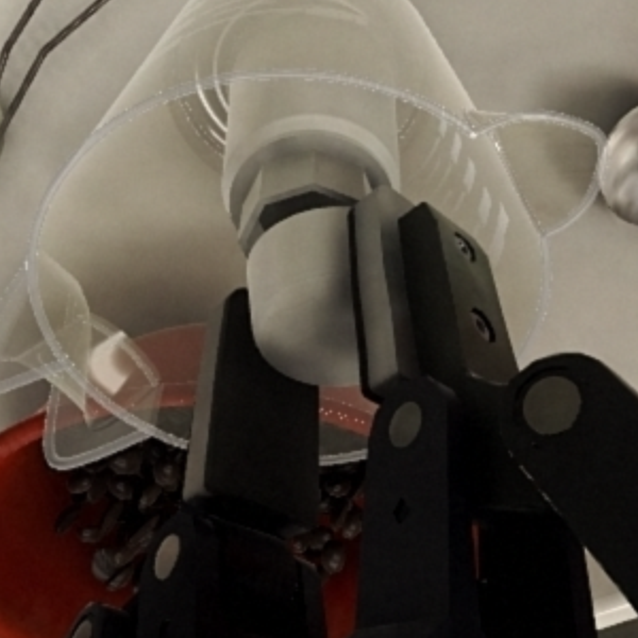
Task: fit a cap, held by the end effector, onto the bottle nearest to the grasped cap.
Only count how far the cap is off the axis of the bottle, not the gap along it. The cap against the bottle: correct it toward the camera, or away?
toward the camera

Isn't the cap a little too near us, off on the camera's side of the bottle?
No

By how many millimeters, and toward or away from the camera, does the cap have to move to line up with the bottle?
4.3 mm toward the camera.

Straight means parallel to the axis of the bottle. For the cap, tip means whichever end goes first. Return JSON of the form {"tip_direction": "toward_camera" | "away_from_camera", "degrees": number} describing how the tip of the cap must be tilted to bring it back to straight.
{"tip_direction": "away_from_camera", "degrees": 8}

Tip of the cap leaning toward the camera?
Yes

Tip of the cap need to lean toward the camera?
No

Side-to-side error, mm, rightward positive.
4.4 mm
